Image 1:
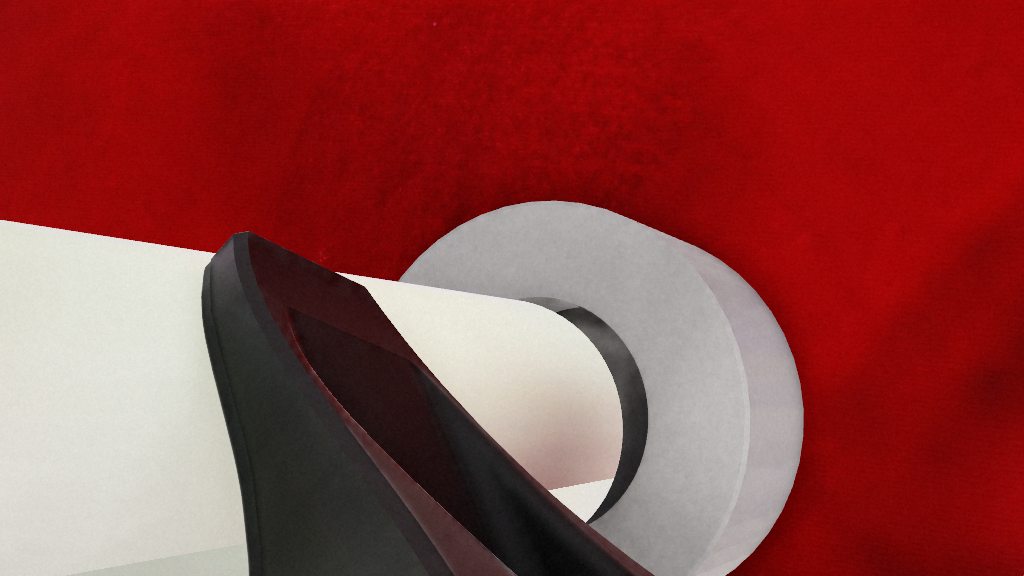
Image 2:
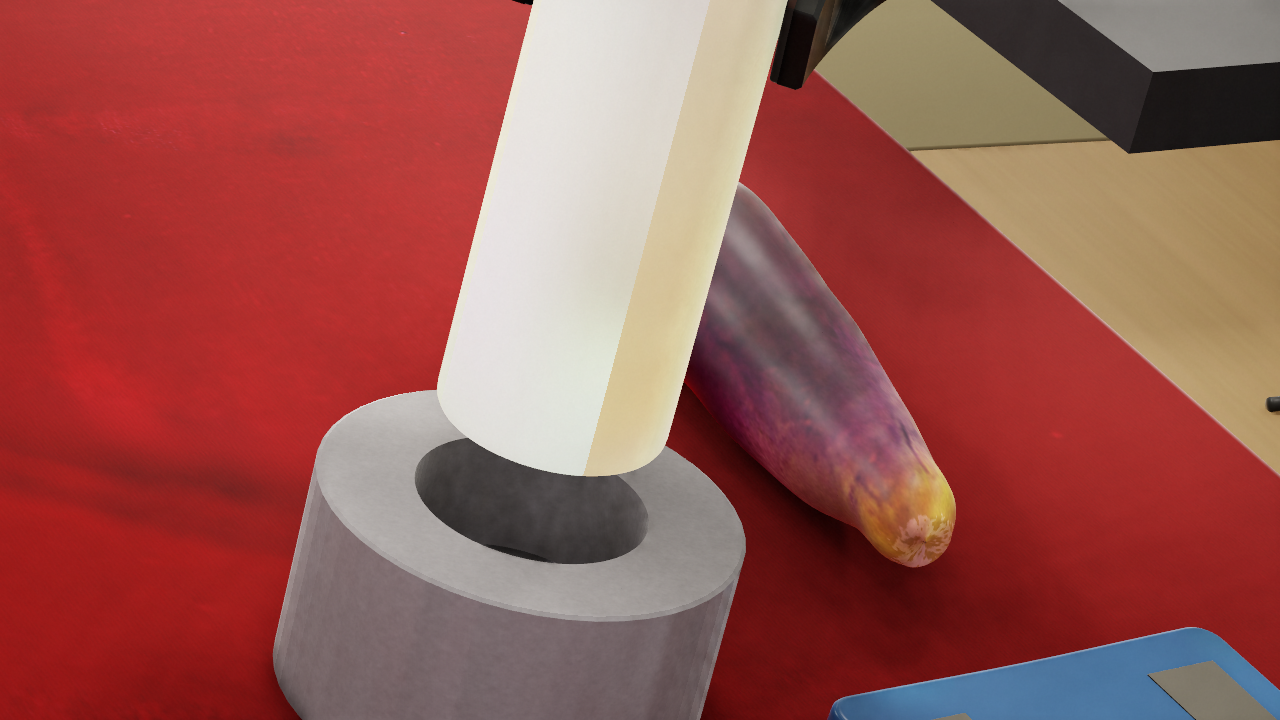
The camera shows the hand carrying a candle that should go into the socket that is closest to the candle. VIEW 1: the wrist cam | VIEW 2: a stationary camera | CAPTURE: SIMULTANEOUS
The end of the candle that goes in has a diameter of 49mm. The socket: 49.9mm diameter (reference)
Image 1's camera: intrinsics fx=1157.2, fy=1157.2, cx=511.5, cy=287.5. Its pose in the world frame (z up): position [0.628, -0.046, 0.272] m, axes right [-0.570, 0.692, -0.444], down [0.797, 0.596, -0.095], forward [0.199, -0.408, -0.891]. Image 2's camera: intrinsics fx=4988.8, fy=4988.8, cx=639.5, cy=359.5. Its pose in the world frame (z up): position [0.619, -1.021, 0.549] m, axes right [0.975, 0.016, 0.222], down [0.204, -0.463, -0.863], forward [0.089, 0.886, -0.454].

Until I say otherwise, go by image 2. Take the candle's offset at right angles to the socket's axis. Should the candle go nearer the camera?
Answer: Yes

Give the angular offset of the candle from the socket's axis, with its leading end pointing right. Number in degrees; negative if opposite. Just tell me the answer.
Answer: -1

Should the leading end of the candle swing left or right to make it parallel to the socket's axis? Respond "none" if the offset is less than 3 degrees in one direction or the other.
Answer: none

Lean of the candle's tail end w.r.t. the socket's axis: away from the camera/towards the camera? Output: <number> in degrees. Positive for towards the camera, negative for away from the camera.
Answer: -1

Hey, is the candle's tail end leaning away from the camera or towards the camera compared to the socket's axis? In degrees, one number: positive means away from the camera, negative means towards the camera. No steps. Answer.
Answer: 1
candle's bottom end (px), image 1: (506, 425)
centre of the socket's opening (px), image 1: (534, 415)
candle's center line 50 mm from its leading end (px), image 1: (362, 434)
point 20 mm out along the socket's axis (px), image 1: (490, 416)
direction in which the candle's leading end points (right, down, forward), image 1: [0.44, 0.08, 0.89]
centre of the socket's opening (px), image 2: (532, 498)
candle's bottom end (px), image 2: (550, 417)
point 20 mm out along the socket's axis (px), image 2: (553, 415)
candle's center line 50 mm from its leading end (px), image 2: (606, 203)
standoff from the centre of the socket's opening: 17.7 mm
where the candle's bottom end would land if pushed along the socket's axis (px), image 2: (532, 491)
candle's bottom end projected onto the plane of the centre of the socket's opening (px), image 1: (545, 424)
